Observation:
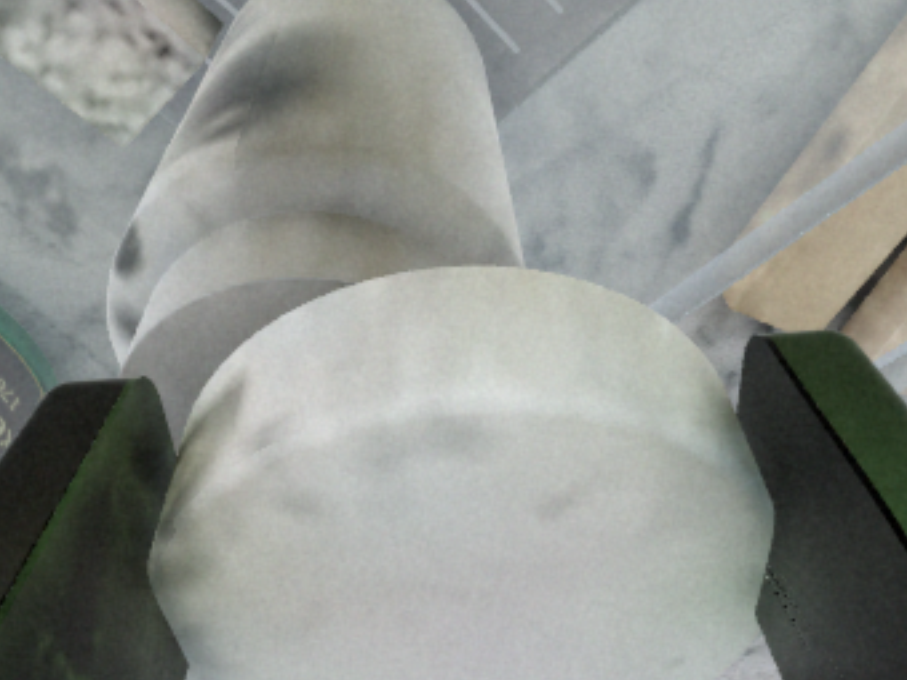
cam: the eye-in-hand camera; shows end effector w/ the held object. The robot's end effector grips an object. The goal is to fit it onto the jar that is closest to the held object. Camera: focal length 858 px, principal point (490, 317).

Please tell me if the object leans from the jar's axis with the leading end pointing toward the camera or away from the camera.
toward
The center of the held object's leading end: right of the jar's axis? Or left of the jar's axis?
right
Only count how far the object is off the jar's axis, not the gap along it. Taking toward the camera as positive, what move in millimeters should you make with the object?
-11 mm
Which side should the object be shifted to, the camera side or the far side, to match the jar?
The far side, 11 mm.
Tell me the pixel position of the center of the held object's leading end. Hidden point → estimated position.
(463, 483)
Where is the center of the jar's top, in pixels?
(313, 435)
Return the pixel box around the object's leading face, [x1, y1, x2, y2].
[181, 263, 733, 631]
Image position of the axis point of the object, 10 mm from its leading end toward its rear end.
(469, 583)
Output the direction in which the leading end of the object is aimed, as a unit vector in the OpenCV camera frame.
[-0.07, -0.62, 0.78]
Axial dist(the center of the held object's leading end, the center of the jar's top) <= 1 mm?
no
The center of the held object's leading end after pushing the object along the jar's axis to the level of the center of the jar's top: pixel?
(454, 363)
